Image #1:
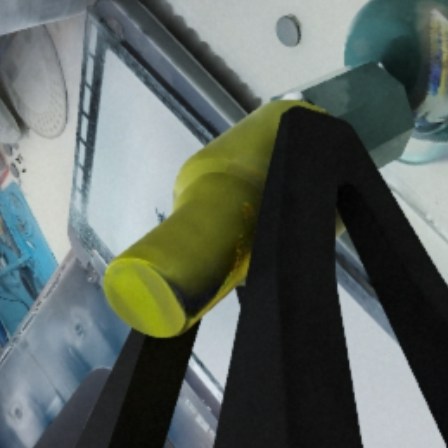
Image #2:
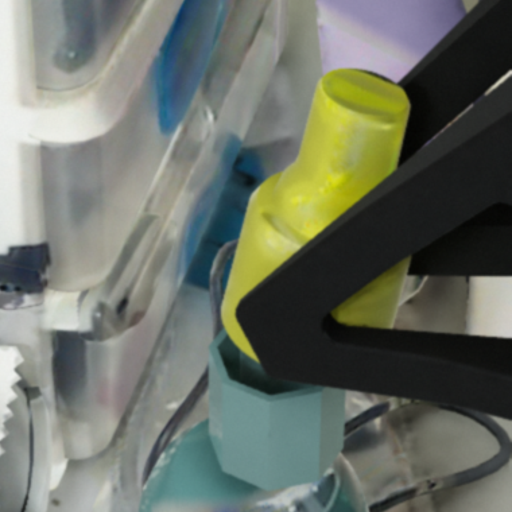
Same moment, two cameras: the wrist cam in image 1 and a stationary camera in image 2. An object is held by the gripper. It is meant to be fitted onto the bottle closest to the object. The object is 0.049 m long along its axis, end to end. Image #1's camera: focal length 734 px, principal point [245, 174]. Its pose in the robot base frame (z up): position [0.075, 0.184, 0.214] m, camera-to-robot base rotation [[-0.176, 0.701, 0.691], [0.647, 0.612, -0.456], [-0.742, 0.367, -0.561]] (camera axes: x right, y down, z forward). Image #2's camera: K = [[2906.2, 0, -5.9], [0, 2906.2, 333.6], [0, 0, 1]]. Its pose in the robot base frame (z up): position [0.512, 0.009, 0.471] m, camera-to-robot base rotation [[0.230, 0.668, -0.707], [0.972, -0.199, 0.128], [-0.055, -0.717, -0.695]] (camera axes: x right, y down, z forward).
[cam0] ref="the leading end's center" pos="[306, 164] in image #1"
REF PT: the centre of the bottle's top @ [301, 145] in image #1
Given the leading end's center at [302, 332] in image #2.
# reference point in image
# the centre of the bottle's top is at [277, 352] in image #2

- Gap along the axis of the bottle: 3 mm
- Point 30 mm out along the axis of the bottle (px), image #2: [279, 222]
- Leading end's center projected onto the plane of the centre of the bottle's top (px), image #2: [302, 346]
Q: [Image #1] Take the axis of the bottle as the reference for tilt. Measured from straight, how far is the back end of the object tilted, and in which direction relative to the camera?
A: 11°, toward the camera
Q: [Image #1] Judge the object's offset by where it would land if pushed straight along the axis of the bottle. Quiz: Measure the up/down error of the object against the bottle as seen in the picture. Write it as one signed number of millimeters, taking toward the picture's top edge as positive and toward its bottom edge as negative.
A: -4 mm
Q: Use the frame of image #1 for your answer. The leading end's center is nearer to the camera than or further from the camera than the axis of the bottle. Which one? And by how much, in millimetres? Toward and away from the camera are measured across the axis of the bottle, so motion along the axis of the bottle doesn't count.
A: 3 mm nearer
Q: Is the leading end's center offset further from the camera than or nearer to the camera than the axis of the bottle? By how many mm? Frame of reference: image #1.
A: 3 mm nearer
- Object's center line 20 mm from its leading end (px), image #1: [249, 211]
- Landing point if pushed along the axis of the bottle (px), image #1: [317, 158]
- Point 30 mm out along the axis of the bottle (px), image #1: [186, 202]
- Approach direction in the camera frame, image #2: [0.06, 0.72, 0.70]
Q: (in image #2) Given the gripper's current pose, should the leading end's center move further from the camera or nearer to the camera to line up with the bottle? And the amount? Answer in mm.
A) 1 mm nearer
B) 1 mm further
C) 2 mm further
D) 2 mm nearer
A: D
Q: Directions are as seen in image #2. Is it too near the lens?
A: No
